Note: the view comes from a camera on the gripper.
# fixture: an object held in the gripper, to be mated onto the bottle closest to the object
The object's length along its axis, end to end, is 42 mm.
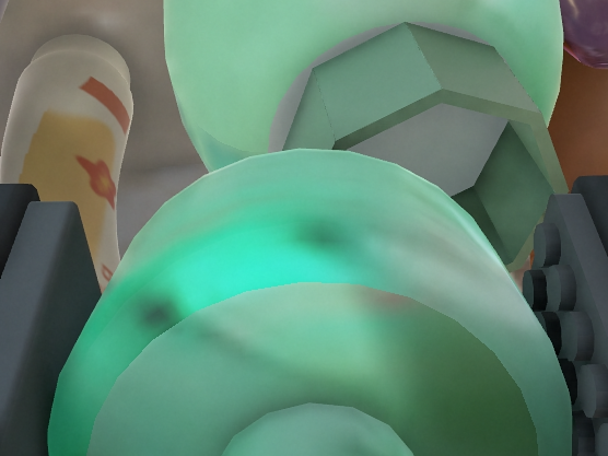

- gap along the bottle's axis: 16.0 mm
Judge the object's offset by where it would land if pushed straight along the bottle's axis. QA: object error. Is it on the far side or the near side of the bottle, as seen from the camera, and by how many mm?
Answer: Near side, 4.4 mm
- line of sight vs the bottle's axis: 42°
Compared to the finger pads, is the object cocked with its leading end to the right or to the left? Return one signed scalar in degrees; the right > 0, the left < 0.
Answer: 0
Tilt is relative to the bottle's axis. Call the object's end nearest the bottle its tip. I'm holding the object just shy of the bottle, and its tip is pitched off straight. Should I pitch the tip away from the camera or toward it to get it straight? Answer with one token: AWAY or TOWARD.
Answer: TOWARD
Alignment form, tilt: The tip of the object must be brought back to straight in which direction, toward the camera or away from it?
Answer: The tip must be brought back 20° toward the camera.
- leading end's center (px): [312, 343]
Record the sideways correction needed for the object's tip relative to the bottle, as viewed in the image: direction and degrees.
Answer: Left, 2°
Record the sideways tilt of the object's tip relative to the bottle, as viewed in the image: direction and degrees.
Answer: Right, 2°
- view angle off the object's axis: 29°
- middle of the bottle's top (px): [437, 209]
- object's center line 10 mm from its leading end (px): [314, 413]
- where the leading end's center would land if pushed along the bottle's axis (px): [288, 222]
